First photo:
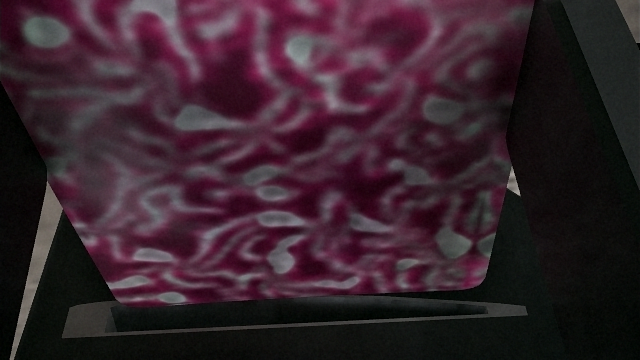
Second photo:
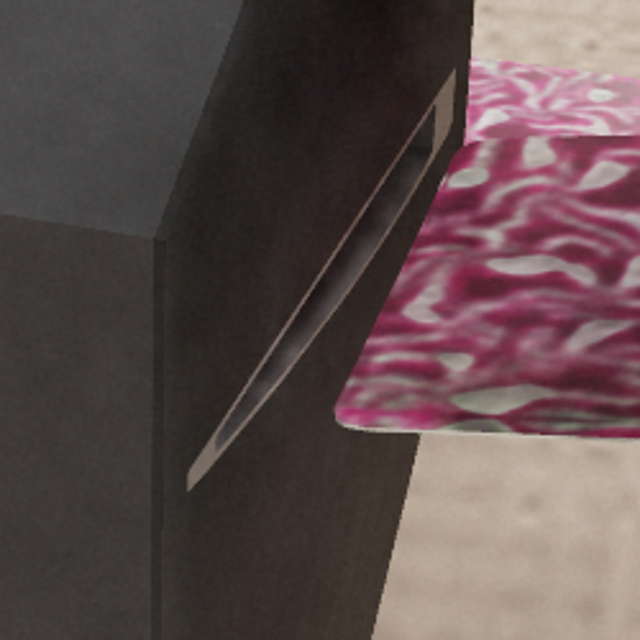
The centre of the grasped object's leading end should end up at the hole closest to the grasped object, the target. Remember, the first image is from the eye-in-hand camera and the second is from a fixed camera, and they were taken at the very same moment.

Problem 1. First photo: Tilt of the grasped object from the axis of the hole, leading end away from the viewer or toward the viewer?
Away

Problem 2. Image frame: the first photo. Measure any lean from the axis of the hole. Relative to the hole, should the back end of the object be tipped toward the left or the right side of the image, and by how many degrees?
Toward the right side, 5 degrees

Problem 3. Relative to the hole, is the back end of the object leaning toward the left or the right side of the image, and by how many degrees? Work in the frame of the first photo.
Toward the left side, 5 degrees

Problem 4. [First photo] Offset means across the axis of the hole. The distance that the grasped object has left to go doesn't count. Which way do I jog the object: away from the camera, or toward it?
away
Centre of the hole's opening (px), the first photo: x=300, y=307
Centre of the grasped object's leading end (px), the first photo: x=301, y=297
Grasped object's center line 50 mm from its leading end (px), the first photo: x=265, y=58
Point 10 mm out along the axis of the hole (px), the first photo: x=300, y=270
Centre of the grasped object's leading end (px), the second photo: x=398, y=273
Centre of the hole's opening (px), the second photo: x=334, y=285
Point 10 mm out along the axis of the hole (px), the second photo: x=441, y=302
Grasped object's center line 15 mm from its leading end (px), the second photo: x=567, y=277
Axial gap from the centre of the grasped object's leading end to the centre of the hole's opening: 6 mm
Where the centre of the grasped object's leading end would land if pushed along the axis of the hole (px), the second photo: x=335, y=263
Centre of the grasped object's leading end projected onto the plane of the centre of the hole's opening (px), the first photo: x=300, y=319

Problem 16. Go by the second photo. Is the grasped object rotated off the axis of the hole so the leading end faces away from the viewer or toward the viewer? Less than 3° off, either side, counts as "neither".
neither

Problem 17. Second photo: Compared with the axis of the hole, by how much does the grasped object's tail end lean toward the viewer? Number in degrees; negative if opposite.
-1
